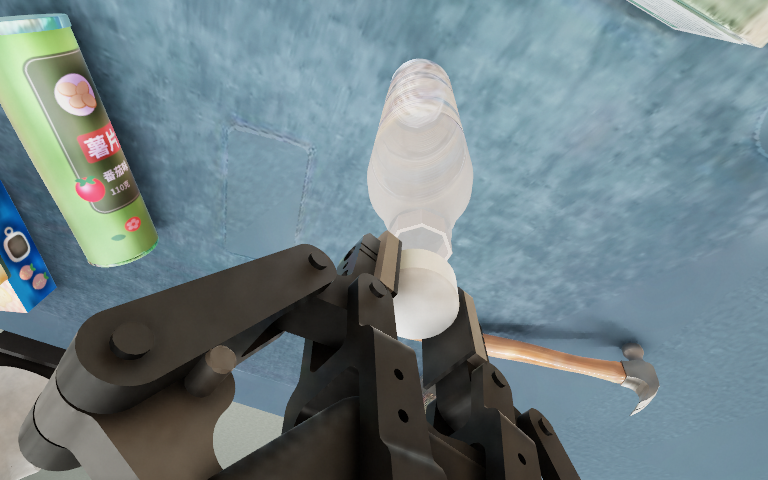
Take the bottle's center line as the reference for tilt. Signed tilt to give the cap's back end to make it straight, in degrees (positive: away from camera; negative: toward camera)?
+7.0°

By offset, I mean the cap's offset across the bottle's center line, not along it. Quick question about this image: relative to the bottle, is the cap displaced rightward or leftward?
It's displaced leftward.

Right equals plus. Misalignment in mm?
-2 mm

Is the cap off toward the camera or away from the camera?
away from the camera

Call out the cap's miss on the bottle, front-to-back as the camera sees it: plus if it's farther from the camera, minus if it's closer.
+8 mm

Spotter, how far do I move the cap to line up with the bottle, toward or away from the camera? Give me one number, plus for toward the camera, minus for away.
+8 mm
